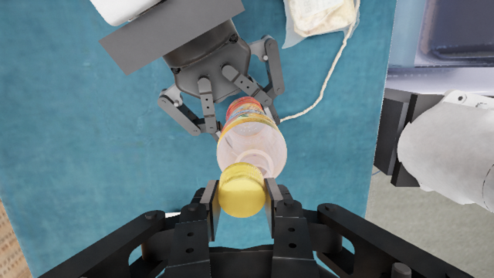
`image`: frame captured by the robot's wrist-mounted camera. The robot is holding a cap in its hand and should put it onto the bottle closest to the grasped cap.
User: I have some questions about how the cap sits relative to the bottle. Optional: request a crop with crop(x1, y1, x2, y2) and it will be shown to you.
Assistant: crop(190, 130, 290, 230)
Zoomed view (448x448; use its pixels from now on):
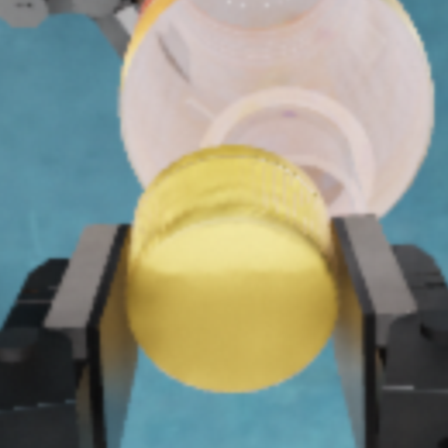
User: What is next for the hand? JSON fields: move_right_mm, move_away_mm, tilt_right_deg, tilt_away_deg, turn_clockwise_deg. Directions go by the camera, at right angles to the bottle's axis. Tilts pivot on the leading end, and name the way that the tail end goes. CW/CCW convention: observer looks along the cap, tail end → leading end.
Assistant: {"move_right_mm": 9.6, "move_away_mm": 2.8, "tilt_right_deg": -1, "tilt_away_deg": -1, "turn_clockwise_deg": 0}
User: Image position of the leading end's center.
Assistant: (231, 234)
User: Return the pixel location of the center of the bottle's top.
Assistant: (291, 224)
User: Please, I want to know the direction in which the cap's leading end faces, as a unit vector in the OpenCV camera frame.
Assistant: [-0.04, -0.33, 0.94]
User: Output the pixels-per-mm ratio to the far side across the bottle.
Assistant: 5.5
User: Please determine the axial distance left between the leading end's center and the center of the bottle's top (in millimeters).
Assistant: 7
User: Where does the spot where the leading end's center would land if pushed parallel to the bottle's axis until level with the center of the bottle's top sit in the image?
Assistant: (231, 212)
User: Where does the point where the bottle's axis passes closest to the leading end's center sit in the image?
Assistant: (293, 247)
